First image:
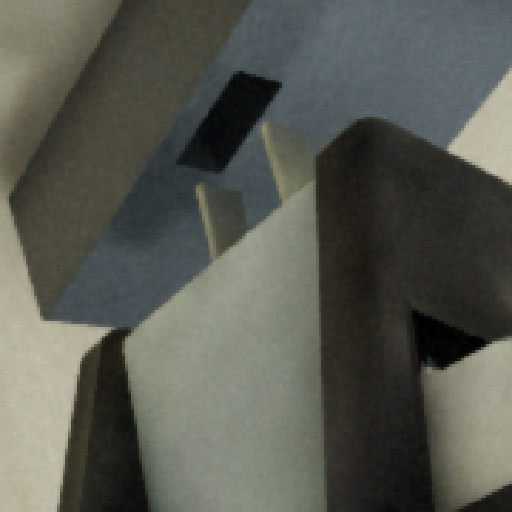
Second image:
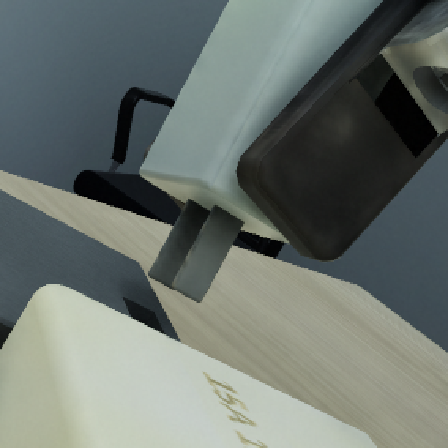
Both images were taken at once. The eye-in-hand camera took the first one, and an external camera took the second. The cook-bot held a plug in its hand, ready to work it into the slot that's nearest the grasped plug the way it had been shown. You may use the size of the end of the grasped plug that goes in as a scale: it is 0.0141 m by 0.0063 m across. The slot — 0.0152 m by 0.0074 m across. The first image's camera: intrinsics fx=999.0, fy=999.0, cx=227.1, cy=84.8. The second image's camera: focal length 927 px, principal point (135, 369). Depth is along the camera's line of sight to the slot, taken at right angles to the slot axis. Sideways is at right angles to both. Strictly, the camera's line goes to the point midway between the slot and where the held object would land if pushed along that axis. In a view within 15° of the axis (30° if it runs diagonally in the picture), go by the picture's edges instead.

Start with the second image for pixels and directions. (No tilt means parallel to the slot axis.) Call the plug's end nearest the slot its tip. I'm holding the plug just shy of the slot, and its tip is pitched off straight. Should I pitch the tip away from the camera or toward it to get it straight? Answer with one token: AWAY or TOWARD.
AWAY
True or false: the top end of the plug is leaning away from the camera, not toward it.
True
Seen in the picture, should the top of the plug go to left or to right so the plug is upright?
right
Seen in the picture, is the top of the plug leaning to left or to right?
left
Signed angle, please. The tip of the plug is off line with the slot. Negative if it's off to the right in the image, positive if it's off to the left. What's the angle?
-5°
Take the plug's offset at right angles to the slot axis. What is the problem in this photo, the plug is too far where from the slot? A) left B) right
B
